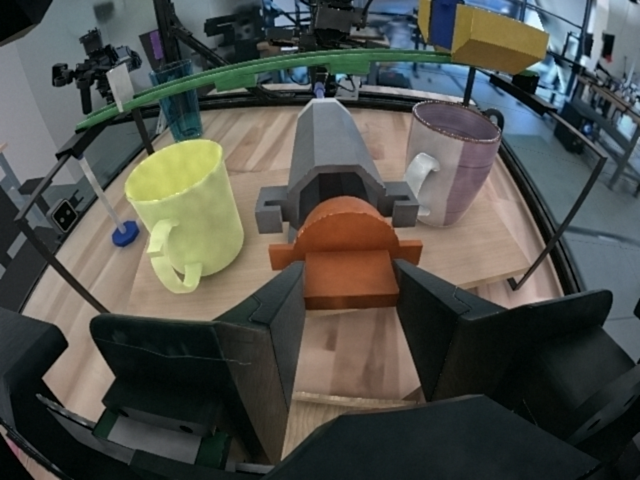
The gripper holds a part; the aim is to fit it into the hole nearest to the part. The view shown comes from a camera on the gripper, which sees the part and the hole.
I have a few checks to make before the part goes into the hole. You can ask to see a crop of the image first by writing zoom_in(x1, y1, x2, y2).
zoom_in(250, 110, 450, 310)
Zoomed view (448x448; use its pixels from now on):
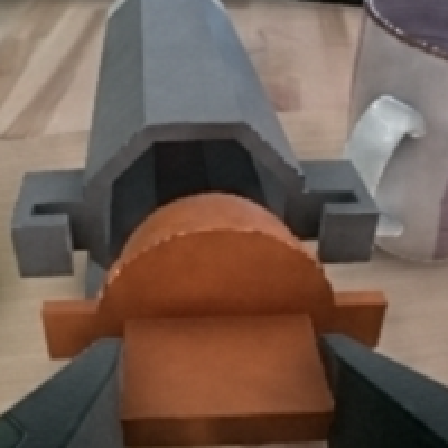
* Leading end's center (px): (209, 266)
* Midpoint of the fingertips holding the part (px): (221, 368)
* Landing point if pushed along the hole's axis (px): (205, 240)
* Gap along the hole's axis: 9 mm

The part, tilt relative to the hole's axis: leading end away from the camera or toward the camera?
Away

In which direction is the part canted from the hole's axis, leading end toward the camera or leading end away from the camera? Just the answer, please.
Away

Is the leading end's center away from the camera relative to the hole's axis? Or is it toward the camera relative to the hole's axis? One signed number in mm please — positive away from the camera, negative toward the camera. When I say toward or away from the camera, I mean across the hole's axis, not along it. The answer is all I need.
+6
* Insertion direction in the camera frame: [-0.03, -0.65, 0.76]
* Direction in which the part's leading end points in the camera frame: [0.00, -0.60, 0.80]
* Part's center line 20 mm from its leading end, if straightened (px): (218, 330)
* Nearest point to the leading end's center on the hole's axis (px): (198, 246)
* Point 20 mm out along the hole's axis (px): (203, 277)

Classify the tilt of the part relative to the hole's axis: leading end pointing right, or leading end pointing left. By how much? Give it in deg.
Right, 1 deg
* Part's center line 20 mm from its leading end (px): (216, 326)
